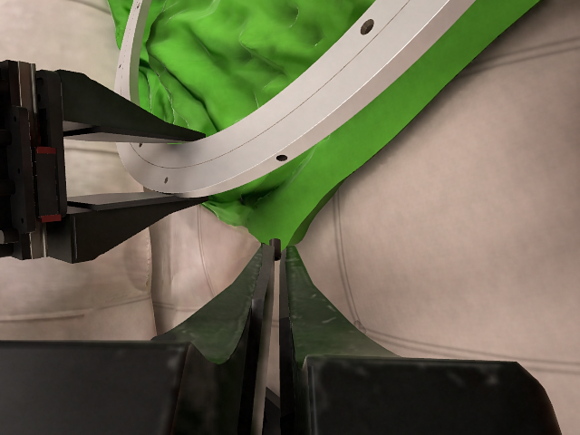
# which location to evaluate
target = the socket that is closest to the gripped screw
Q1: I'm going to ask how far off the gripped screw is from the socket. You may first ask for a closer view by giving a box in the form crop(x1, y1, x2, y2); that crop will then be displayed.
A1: crop(190, 120, 380, 310)
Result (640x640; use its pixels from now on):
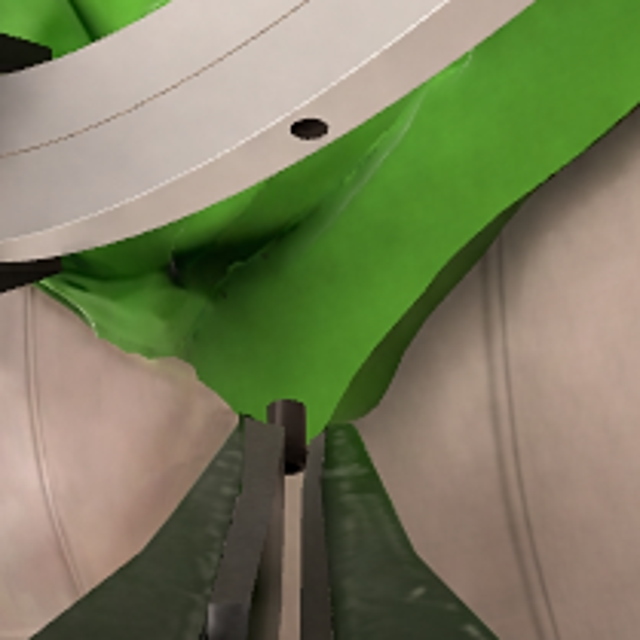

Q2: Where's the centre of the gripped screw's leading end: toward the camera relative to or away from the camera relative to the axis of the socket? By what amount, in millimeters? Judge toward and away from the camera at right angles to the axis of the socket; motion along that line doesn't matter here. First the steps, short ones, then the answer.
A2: Leading end at (286,407), socket at (309,129)
Gap along the axis ≈ 32.8 mm
Pushed straight in, it lands at (281,150)
Its miss has a component of 20.8 px away from the camera
Scale that way ≈ 4.72 px/mm
Offset = 20.8 / 4.72 = 4.4 mm
Answer: 4.4 mm away

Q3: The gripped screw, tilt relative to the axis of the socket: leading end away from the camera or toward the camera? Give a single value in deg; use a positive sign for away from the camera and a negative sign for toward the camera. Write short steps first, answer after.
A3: If it were straight, the gripped screw would be seen about 68° from end-on
It's seen about 64° from end-on
Its tail end leans 68 - 64 = 4° toward the camera, so its leading end points away from the camera
Answer: +4

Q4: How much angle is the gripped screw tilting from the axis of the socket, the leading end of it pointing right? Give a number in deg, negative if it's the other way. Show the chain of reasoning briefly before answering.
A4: Leading end at (286,407)
10 mm back along its center line: (287,493)
If it were straight, that would be at (288,495)
The difference has a component of 0.5 px left
At about 9.58 px/mm, that's 0.5 / 9.58 = 0.1 mm
Its tail end leans asin(0.1 / 10) = 1° that way, so its leading end points right
Answer: +1
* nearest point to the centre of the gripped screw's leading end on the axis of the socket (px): (317,391)
